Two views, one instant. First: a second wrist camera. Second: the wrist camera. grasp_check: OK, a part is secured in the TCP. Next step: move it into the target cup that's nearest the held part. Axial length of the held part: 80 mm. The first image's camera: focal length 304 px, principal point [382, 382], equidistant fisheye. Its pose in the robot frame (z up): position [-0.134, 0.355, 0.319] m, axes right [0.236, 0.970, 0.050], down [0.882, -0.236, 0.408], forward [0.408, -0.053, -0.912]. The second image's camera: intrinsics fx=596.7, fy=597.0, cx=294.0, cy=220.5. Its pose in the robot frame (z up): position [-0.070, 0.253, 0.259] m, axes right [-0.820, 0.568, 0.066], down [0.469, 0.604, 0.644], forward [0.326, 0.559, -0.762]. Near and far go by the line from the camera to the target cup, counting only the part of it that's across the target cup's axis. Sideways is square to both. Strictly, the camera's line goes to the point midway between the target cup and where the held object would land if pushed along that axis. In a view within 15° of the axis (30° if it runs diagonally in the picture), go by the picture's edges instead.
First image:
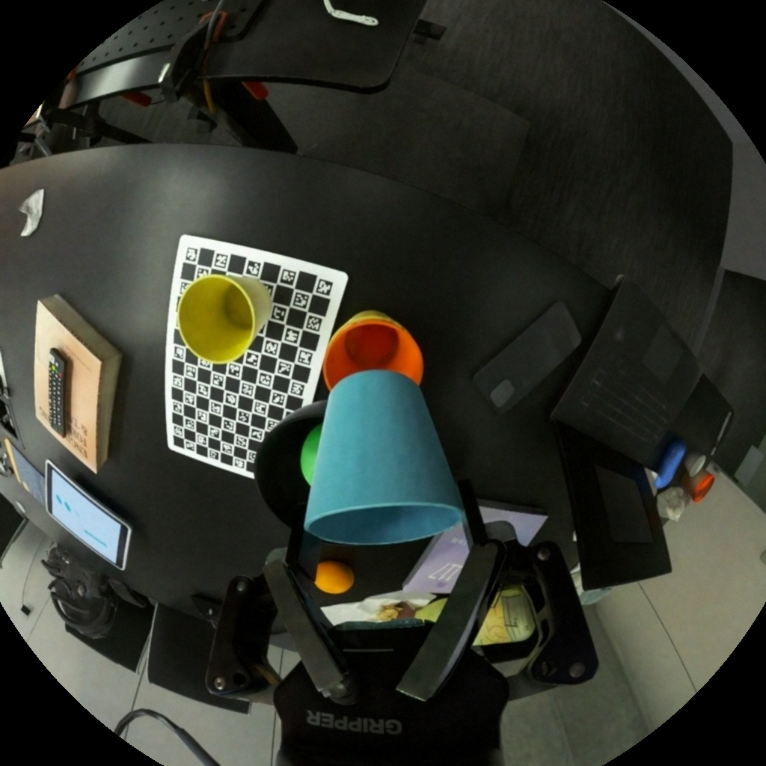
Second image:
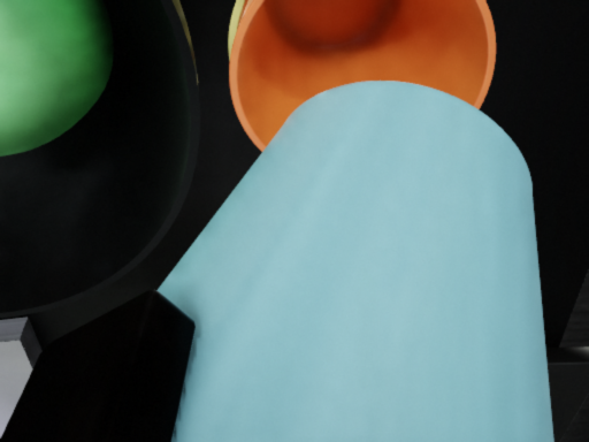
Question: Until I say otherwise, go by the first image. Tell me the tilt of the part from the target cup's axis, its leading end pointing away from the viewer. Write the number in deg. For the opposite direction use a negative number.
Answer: -24
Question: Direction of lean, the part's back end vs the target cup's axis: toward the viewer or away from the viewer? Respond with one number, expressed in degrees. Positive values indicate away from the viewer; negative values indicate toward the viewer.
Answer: 24
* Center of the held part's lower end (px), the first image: [375, 400]
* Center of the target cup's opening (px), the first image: [373, 370]
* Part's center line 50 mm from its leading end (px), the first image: [381, 474]
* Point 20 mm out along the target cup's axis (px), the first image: [373, 380]
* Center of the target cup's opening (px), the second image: [362, 79]
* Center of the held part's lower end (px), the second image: [397, 181]
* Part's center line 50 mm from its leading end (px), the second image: [337, 377]
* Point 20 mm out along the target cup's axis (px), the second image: [374, 113]
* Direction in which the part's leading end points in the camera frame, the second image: [0.32, -0.74, 0.60]
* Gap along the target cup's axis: 50.3 mm
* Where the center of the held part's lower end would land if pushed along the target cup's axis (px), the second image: [363, 79]
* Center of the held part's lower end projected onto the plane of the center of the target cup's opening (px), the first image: [373, 370]
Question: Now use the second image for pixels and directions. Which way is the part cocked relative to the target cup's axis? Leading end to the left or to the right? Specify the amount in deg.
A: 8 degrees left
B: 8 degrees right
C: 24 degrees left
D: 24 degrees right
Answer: D
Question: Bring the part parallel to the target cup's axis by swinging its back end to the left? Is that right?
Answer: No
